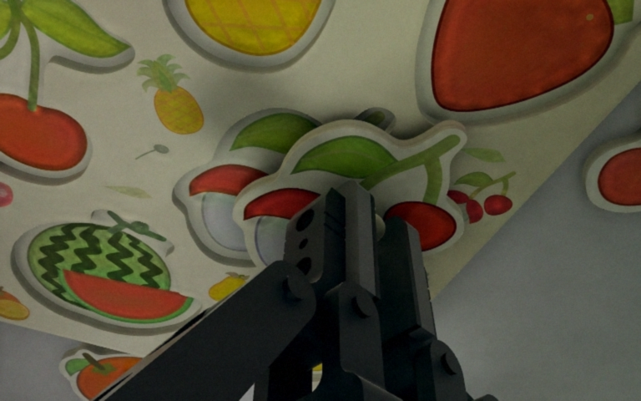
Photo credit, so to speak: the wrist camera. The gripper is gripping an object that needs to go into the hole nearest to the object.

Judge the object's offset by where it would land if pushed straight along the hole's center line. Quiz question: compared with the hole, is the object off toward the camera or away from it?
Toward it
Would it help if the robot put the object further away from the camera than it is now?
Yes
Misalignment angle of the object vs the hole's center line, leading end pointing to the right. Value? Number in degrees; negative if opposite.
1
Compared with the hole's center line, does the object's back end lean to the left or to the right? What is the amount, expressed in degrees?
left, 1°
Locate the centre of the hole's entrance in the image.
(287, 193)
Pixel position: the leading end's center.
(349, 202)
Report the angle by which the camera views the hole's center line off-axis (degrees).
42°
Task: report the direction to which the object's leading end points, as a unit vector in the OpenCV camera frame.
[0.04, -0.68, 0.73]
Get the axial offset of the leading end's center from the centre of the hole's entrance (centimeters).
0.4 cm
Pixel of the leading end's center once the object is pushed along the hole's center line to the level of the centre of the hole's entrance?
(349, 192)
